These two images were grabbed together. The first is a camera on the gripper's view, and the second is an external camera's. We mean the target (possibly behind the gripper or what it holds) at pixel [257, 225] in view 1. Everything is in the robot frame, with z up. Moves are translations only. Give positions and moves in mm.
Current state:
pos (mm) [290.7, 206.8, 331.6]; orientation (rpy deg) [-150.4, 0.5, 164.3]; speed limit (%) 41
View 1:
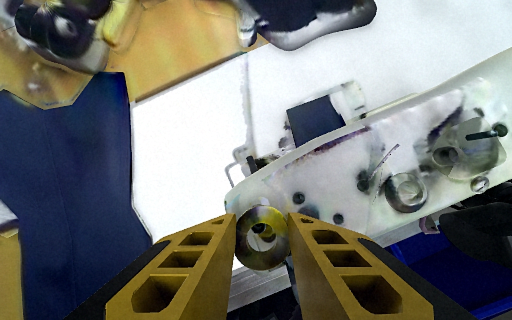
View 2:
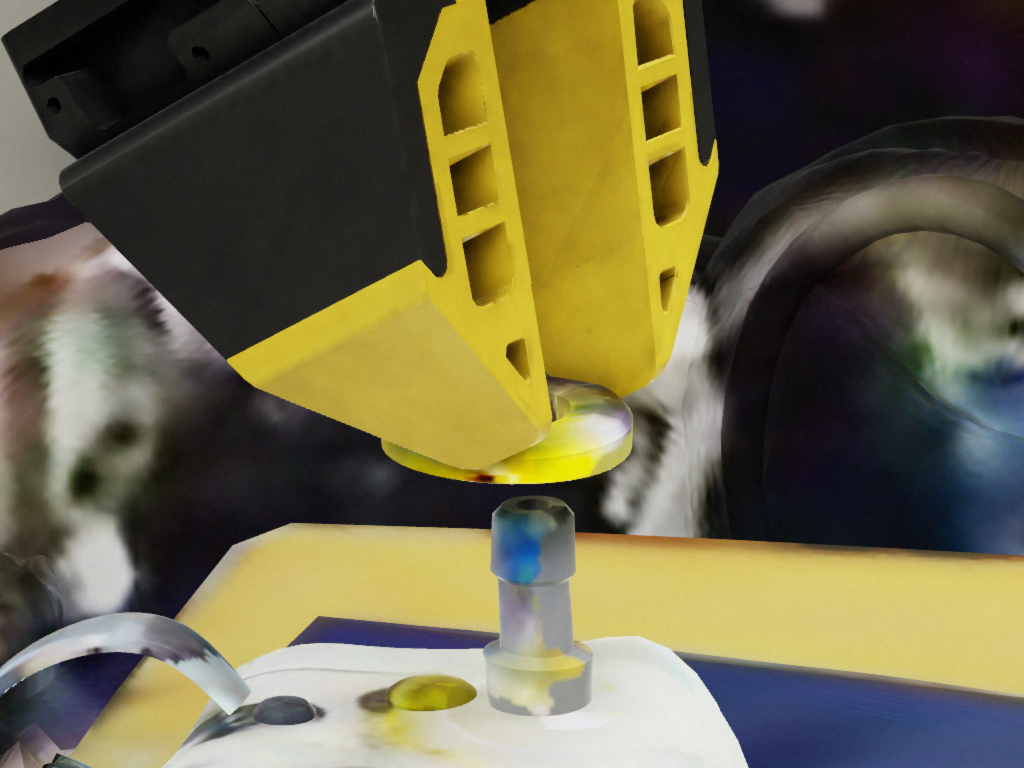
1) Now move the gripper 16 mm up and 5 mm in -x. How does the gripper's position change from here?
[-5.0, 0.0, 16.0]
